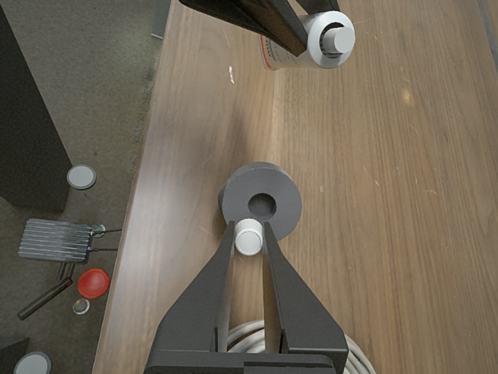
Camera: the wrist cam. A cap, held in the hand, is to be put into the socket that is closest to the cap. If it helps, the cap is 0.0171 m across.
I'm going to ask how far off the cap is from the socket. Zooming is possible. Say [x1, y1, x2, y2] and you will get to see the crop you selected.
[200, 160, 310, 270]
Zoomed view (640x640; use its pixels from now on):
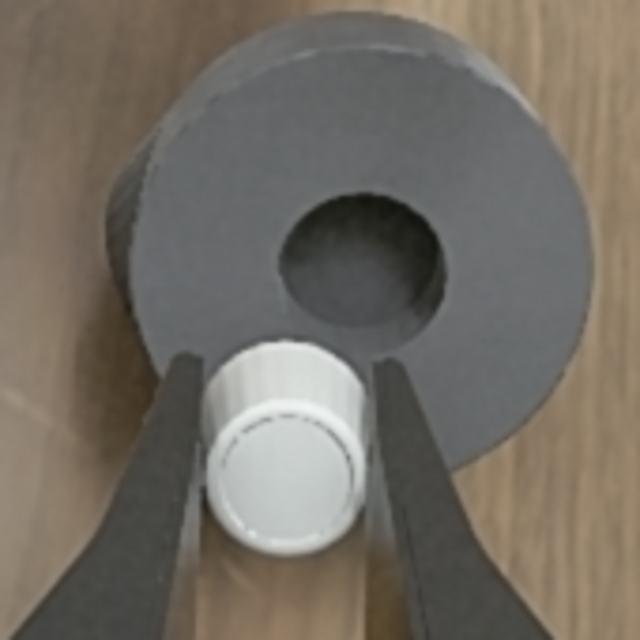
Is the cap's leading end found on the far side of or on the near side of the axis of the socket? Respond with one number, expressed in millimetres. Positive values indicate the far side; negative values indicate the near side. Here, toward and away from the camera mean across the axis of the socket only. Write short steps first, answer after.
Leading end at [285, 425], socket at [361, 275]
Gap along the axis ≈ 35.0 mm
Pushed straight in, it lands at [280, 313]
Its miss has a component of 28.5 px to the far side
Scale that way ≈ 8.21 px/mm
Offset = 28.5 / 8.21 = 3.5 mm
Answer: 3.5
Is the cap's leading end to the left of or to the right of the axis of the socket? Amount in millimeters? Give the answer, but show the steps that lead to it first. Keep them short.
Leading end at [285, 425], socket at [361, 275]
Gap along the axis ≈ 35.0 mm
Pushed straight in, it lands at [280, 313]
Its miss has a component of 85.2 px left
Scale that way ≈ 8.59 px/mm
Offset = 85.2 / 8.59 = 9.9 mm
Answer: Left, 9.9 mm
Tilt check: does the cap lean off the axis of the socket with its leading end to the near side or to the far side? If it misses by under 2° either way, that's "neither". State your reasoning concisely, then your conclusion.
If it were straight, the cap would be seen about 22° from end-on
It's seen about 17° from end-on
Its rear end leans 22 - 17 = 5° to the near side, so its leading end points to the far side
Answer: Far side
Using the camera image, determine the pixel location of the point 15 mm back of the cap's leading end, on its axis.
[286, 473]
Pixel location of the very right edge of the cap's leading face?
[372, 415]
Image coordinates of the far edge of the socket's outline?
[370, 356]
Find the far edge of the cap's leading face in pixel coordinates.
[295, 508]
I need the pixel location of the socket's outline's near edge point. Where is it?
[352, 193]
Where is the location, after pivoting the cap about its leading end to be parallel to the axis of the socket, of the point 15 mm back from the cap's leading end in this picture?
[287, 487]
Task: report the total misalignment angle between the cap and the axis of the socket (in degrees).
5°
